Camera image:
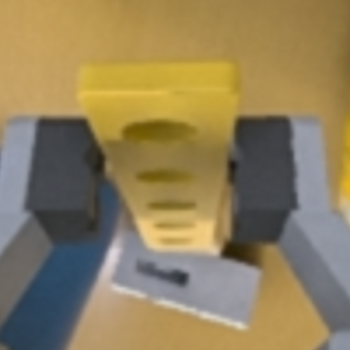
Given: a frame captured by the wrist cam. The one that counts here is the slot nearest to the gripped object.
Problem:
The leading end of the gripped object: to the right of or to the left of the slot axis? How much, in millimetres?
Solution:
right, 9.1 mm
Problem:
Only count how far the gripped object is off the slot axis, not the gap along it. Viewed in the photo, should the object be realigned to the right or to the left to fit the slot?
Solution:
Left
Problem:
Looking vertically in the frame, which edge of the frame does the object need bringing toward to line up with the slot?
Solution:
The bottom edge
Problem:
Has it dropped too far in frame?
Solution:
No
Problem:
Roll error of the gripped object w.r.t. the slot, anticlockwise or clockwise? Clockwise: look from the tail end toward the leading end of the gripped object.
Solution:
anticlockwise
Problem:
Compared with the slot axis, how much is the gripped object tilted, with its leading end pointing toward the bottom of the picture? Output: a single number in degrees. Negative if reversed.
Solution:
-1
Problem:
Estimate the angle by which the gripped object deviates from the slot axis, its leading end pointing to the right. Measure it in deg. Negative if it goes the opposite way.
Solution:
-1
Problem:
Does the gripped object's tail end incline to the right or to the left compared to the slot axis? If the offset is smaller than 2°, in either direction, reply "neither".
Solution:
neither
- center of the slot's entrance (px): (162, 272)
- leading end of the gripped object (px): (178, 241)
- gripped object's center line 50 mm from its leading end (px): (176, 215)
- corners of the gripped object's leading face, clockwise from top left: (148, 233), (209, 233), (209, 248), (147, 248)
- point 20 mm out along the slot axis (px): (159, 266)
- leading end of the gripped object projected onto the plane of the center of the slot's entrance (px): (182, 263)
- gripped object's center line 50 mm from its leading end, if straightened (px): (173, 211)
